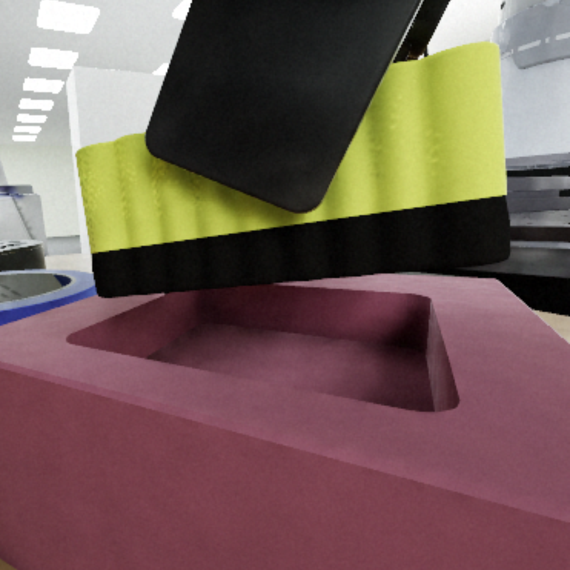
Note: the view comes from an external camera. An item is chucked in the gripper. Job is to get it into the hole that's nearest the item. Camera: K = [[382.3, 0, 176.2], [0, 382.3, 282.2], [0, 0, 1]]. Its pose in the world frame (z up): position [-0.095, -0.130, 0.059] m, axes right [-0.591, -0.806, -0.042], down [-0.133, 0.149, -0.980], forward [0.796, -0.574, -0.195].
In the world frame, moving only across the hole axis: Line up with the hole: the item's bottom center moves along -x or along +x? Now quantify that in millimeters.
3.8 mm +x

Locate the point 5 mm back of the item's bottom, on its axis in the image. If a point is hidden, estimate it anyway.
(280, 237)

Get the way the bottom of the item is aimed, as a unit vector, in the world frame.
[-0.13, -0.02, -0.99]

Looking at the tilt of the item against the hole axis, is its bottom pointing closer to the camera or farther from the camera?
Closer

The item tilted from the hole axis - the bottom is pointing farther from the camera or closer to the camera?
Closer

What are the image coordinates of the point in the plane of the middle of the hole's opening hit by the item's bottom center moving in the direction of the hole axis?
(282, 318)

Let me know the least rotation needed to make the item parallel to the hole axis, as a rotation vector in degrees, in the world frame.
[1, -8, 0]

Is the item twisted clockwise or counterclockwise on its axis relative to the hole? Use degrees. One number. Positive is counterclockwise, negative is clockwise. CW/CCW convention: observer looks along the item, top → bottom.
+9

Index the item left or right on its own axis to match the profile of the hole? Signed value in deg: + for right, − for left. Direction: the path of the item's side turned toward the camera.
-9

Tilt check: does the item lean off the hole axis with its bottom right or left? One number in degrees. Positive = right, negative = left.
+7

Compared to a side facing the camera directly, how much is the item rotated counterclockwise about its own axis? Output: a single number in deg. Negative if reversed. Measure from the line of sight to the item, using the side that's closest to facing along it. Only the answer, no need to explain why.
-6

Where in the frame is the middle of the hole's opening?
(266, 314)

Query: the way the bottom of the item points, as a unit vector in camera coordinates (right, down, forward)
[0.14, 0.99, 0.10]

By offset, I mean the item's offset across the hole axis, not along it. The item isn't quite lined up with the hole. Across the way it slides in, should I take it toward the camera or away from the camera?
away

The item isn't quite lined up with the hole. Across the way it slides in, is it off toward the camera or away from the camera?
toward

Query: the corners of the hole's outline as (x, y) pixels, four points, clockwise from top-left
(53, 341), (201, 279), (430, 294), (466, 421)

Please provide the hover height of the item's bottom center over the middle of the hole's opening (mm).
10.1

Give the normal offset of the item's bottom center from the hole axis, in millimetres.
3.8
